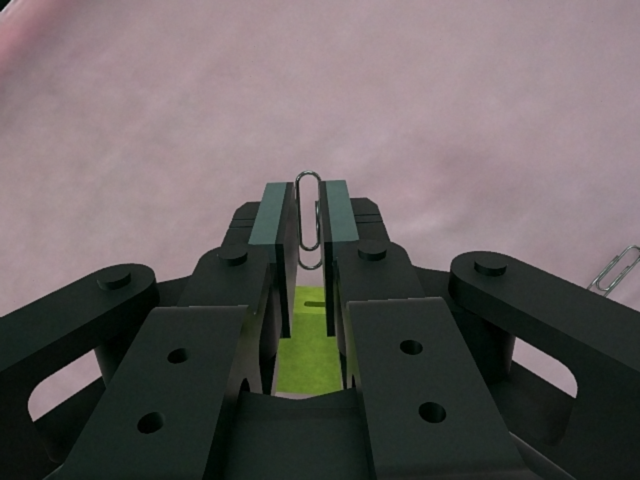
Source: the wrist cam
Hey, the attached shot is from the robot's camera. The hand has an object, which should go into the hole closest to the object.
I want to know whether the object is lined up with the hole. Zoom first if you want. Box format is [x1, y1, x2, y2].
[200, 130, 450, 380]
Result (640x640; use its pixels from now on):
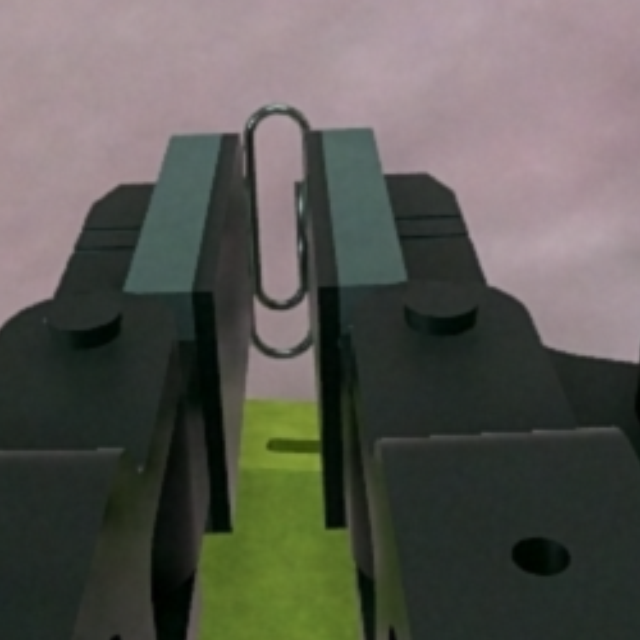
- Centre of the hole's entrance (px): [306, 446]
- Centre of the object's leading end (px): [284, 358]
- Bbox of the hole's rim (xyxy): [266, 438, 346, 454]
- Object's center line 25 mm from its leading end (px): [273, 137]
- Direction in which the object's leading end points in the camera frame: [0.03, 0.92, 0.39]
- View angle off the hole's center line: 56 degrees
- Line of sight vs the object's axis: 63 degrees
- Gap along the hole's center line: 16 mm
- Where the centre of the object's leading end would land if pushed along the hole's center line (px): [289, 480]
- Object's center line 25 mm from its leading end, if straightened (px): [274, 141]

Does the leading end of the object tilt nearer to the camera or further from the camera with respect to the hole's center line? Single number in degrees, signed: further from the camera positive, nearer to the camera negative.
-3

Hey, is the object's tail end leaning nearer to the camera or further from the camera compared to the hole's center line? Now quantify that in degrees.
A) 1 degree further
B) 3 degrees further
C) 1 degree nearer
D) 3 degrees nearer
B

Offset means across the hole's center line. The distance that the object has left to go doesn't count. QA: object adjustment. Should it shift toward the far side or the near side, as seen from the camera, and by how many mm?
Far side, 7 mm

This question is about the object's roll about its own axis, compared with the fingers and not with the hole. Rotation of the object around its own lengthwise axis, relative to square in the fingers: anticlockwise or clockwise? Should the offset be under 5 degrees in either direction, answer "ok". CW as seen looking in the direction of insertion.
ok

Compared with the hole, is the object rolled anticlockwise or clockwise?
Anticlockwise
